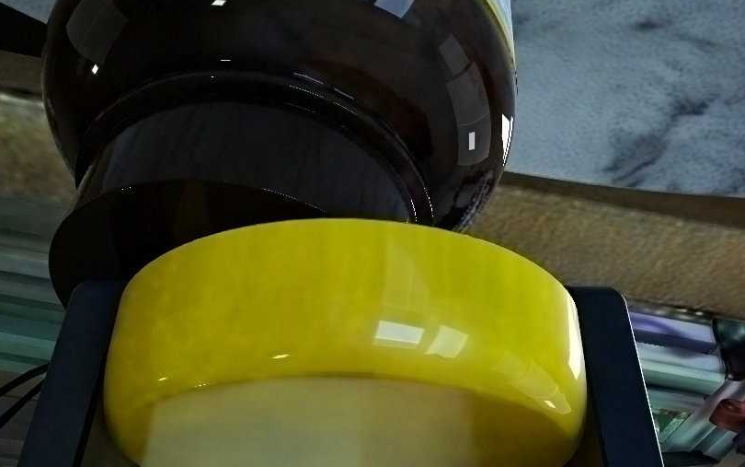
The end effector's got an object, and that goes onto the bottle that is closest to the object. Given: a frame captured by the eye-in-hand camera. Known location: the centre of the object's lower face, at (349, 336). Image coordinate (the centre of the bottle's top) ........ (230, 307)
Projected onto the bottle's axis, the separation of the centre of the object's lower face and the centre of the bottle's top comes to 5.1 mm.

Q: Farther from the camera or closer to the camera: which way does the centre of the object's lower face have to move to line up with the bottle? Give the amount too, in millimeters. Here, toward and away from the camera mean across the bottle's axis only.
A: Farther, 6 mm
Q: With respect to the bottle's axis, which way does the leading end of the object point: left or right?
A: Left
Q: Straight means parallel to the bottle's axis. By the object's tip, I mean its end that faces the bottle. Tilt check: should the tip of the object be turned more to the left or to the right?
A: right
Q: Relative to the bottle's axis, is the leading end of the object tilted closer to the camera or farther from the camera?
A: Closer
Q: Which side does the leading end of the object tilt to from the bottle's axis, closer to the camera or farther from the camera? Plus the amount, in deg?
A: Closer, 8.6 degrees
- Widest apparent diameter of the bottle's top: 370 px
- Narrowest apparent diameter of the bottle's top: 207 px
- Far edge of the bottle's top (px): (222, 395)
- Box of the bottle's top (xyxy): [50, 179, 412, 399]
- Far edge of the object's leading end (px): (320, 408)
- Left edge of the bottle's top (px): (46, 274)
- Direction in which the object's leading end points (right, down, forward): [0.02, -0.81, 0.59]
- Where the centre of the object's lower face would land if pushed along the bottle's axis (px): (353, 303)
